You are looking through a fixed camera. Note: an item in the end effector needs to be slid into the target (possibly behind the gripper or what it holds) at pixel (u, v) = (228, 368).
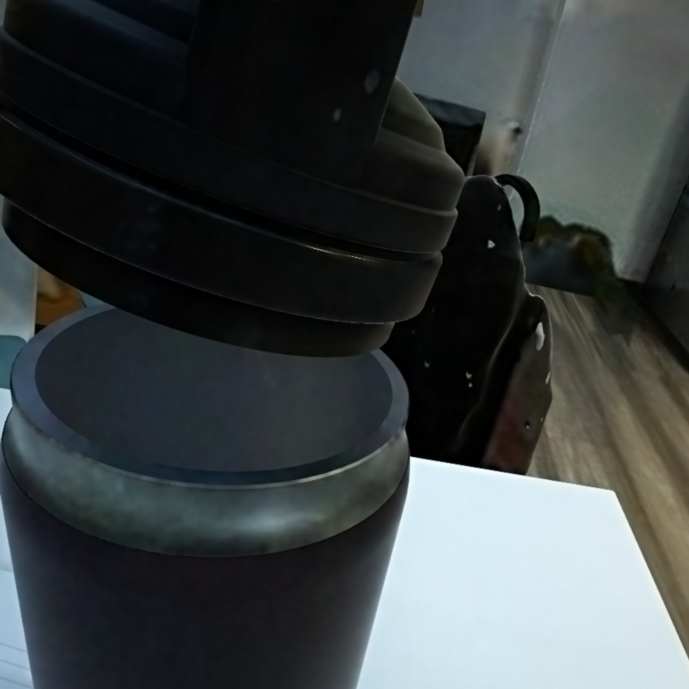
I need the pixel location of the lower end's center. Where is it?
(219, 267)
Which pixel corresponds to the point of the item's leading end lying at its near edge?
(215, 341)
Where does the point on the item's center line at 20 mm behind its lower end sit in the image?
(247, 162)
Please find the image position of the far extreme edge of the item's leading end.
(221, 223)
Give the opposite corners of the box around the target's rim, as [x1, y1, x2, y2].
[35, 299, 393, 472]
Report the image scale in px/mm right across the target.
5.0
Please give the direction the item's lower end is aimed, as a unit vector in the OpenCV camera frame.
[-0.37, 0.84, 0.40]
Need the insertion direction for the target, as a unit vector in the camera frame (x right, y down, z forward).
[-0.21, 0.83, 0.51]
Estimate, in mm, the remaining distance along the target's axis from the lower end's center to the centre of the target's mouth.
21.9 mm
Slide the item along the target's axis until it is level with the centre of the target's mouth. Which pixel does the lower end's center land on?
(214, 368)
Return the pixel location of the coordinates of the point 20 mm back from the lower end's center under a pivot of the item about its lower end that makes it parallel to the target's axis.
(224, 158)
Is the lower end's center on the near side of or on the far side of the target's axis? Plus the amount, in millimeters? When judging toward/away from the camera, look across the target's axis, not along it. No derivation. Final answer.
0.3 mm to the near side
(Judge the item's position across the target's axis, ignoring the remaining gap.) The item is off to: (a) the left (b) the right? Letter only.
a
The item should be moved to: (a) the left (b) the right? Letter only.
b
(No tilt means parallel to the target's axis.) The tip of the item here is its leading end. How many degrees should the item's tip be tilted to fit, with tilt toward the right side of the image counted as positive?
11.1°
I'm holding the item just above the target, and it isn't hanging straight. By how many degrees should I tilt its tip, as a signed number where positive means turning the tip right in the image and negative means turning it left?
11.1°
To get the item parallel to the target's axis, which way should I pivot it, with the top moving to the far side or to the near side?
Near side
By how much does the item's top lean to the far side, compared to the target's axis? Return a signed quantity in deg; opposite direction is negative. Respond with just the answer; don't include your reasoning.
+3.6
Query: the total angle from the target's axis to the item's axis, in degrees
11.7
